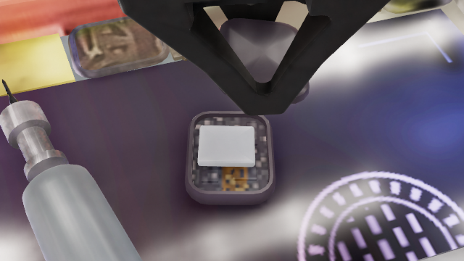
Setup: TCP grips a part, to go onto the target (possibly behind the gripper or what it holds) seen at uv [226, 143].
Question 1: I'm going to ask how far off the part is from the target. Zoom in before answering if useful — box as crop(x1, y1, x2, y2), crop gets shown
crop(90, 0, 350, 260)
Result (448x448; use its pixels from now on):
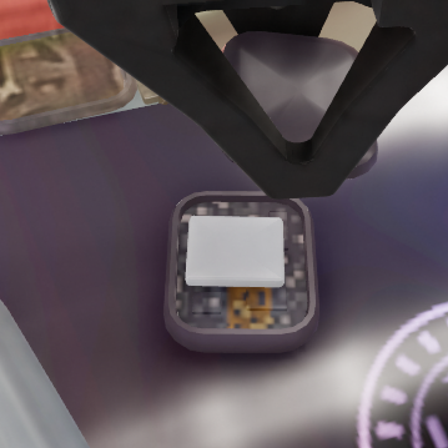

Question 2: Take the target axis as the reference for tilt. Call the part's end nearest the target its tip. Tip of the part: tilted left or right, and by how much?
Left by 6.3°

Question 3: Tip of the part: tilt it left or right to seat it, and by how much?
Right by 6.3°

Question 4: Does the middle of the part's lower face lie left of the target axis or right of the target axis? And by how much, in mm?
right, 12 mm

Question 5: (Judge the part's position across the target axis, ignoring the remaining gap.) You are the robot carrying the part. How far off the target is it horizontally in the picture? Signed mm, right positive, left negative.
+12 mm

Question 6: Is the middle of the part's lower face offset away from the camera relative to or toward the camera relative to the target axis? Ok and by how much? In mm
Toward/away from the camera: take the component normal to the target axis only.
away, 16 mm

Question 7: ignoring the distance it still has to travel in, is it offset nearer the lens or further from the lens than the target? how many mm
further from the lens, 16 mm

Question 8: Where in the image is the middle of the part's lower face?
(295, 106)

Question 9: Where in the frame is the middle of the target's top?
(235, 246)

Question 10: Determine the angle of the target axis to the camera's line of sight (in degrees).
35.3 deg

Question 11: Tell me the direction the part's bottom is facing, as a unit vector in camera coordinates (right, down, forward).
[-0.13, 0.59, 0.80]

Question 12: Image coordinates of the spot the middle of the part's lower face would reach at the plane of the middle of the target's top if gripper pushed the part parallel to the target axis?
(286, 198)
